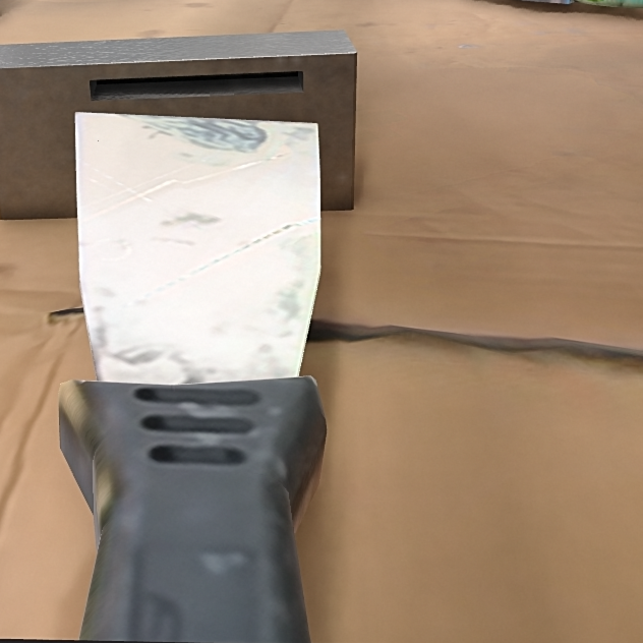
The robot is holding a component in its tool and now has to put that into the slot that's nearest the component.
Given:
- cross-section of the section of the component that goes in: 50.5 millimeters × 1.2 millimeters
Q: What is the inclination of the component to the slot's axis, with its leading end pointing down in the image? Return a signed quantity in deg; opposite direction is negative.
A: -6
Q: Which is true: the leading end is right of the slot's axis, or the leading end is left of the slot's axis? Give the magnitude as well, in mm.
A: 0 mm
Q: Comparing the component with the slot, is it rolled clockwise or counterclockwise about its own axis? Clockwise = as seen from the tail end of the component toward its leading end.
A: Clockwise
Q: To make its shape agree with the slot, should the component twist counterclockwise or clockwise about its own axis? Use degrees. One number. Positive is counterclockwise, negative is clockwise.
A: +5
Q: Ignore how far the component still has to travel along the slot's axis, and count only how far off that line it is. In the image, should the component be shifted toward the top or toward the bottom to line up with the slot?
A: Toward the bottom
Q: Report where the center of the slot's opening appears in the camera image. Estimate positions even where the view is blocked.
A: (196, 86)
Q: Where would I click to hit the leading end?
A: (196, 119)
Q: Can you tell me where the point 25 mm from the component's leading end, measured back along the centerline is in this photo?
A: (196, 172)
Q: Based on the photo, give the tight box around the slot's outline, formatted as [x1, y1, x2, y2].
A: [89, 71, 303, 101]
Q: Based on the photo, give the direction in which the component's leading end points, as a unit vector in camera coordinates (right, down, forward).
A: [0.00, -0.54, 0.84]
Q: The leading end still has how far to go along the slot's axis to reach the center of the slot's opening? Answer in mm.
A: Can't tell exactly when looking along the axis: probably 41 to 69 mm. A look from the side would help.
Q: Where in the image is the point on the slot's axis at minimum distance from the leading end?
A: (196, 151)
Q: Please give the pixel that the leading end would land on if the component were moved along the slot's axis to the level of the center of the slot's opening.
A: (197, 59)
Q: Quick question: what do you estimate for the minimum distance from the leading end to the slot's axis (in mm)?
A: 7
